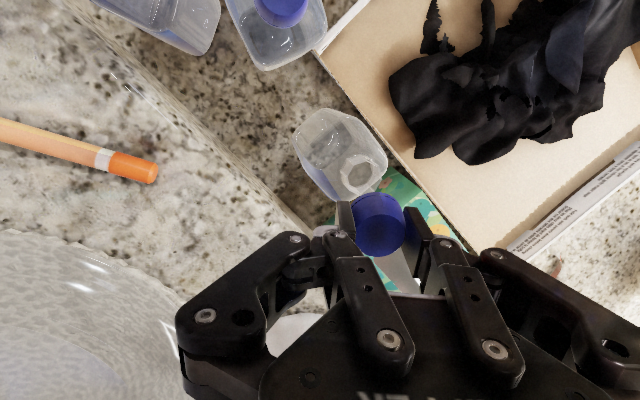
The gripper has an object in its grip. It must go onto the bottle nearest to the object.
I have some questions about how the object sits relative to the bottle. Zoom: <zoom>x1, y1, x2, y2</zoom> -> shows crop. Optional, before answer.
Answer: <zoom>300, 130, 420, 250</zoom>
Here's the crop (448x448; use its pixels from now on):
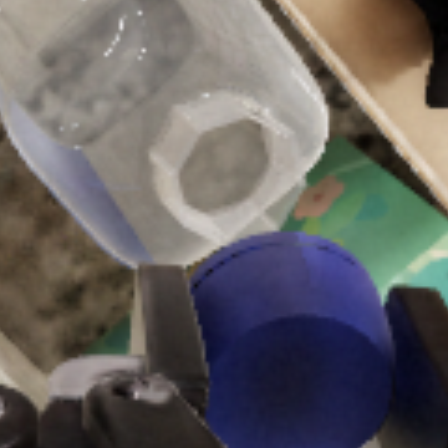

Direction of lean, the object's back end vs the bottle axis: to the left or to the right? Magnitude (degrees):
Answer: 10 degrees left

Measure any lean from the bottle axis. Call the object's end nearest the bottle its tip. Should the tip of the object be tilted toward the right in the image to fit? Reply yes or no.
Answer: no

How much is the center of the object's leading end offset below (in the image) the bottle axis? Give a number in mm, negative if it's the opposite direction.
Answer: 12.1

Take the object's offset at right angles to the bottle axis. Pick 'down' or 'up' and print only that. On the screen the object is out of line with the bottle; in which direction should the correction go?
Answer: up

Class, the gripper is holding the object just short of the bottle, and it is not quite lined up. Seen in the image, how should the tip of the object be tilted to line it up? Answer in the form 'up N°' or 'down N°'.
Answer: down 5°

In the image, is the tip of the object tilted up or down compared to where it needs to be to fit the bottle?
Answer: up

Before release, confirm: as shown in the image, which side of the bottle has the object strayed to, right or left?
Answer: Left

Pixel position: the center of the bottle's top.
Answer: [238, 179]

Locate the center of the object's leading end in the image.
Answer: [275, 323]

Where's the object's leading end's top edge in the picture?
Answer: [283, 227]

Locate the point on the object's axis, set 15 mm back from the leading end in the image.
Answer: [290, 372]

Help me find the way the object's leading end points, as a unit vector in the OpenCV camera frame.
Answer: [0.02, -0.41, 0.91]

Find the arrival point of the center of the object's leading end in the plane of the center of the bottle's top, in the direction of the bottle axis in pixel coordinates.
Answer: [206, 244]

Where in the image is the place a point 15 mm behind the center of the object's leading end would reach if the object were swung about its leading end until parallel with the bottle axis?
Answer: [310, 364]

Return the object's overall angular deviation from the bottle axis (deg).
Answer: 12
